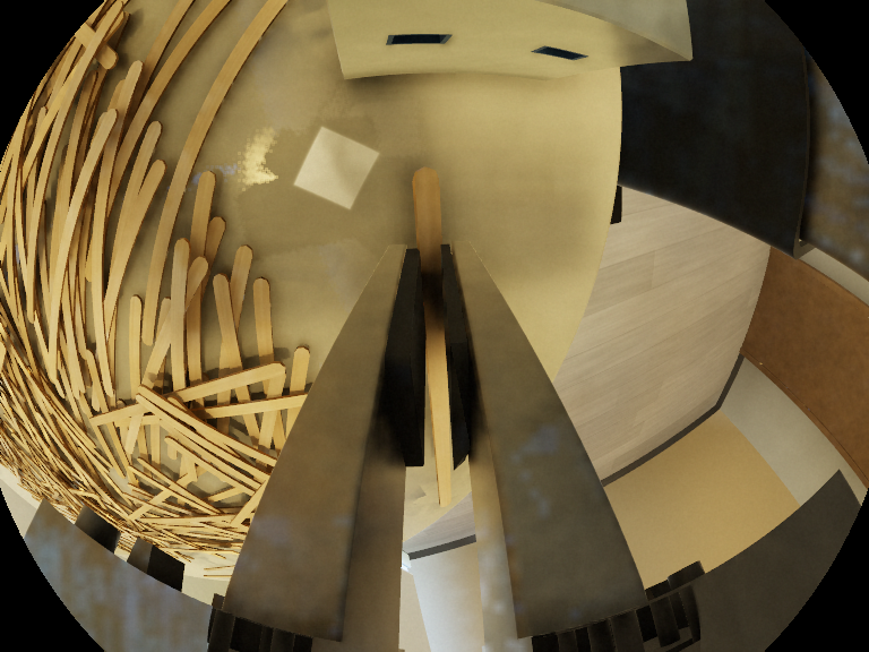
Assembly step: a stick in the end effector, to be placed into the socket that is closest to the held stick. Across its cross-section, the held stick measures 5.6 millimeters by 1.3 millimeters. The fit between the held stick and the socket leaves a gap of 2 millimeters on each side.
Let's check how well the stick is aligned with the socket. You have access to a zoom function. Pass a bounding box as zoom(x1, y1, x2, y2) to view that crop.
zoom(260, 0, 590, 330)
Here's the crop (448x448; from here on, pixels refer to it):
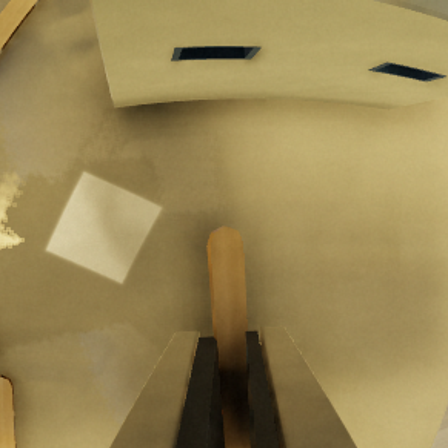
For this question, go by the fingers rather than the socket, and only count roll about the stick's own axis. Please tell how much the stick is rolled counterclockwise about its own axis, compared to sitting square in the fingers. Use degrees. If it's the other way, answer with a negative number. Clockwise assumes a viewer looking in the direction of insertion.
-27
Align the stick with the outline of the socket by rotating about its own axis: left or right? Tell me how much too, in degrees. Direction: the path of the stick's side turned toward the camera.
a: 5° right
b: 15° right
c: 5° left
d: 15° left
d
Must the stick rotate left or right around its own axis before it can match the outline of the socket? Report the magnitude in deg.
Left, 15°
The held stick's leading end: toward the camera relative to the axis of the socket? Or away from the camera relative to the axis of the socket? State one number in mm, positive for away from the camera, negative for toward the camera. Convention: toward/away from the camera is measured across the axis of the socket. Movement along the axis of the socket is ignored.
3.8
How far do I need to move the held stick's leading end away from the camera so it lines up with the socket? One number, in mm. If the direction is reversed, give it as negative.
-3.8
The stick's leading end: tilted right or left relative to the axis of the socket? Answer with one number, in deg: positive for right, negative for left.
1
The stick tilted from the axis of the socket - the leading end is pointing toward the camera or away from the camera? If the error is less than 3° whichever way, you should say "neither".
neither
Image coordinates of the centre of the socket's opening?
[215, 53]
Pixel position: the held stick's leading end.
[224, 226]
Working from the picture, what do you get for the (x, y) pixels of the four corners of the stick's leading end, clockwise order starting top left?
[208, 227], [235, 225], [239, 225], [212, 227]
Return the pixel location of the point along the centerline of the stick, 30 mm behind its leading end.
[234, 400]
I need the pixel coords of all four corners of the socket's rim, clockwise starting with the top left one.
[182, 48], [253, 47], [244, 58], [178, 59]
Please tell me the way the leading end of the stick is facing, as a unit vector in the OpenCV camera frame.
[-0.05, -0.85, -0.53]
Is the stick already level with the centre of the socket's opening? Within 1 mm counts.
No
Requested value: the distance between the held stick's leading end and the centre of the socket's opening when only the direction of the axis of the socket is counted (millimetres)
26.9 mm
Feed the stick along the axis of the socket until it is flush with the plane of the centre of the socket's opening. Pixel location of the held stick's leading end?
[212, 60]
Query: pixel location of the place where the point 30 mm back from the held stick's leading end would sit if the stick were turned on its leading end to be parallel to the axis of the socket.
[236, 399]
